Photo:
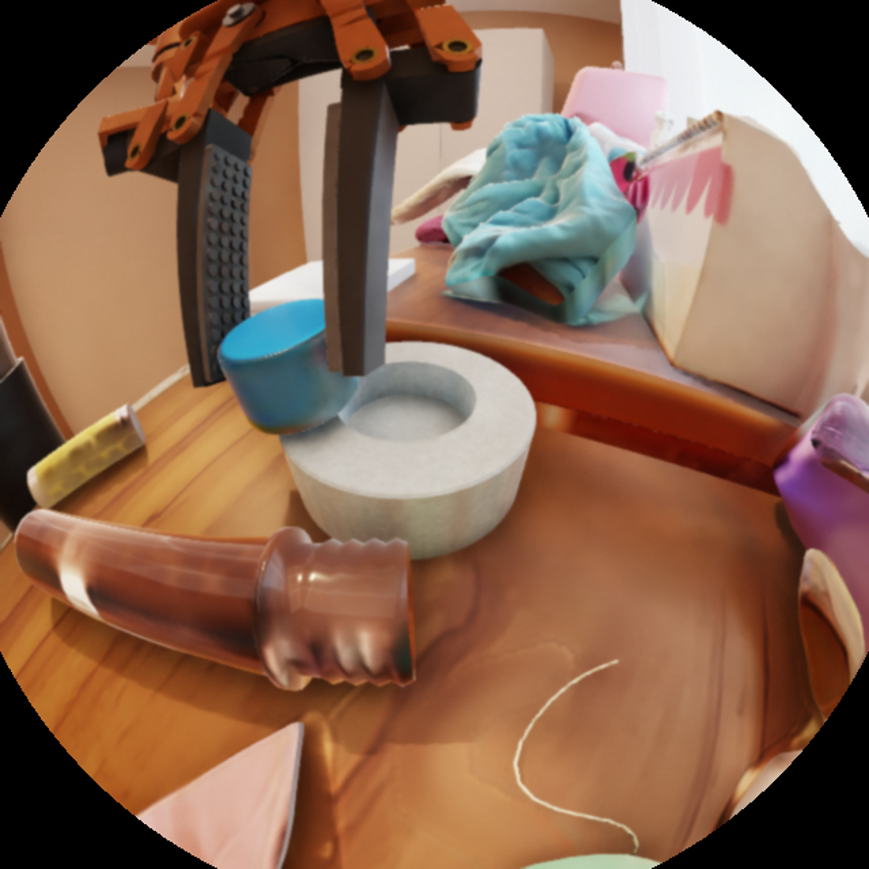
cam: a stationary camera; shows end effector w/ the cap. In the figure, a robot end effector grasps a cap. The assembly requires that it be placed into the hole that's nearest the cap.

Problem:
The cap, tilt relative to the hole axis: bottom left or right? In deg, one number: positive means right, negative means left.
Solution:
5

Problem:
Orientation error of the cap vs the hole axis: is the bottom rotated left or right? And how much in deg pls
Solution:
right, 5°

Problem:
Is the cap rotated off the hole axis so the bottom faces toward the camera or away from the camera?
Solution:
away

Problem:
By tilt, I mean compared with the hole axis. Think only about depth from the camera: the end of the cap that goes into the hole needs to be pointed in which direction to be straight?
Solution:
Toward the camera

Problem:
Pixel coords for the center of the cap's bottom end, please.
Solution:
[300, 393]

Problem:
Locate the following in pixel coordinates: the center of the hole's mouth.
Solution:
[405, 394]

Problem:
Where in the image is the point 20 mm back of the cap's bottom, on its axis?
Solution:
[278, 327]

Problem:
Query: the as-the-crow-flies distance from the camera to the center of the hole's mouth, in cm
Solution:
9.0 cm

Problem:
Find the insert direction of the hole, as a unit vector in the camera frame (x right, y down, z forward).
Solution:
[-0.02, 0.76, 0.65]

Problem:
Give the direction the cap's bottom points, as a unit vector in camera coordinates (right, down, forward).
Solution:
[0.05, 0.70, 0.71]

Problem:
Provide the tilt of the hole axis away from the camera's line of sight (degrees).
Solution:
57°
